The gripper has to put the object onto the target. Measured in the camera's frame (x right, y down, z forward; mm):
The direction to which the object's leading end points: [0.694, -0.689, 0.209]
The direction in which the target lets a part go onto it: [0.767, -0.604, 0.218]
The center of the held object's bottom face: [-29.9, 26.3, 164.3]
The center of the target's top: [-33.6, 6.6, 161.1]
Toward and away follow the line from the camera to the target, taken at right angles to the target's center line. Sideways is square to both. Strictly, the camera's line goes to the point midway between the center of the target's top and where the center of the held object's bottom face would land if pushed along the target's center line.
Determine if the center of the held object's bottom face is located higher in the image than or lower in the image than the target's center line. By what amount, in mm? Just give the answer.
lower, 18.0 mm
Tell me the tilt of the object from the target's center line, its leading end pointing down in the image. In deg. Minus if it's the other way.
-6
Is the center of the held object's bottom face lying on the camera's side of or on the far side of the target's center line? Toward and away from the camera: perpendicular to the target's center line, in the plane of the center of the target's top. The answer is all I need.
far side
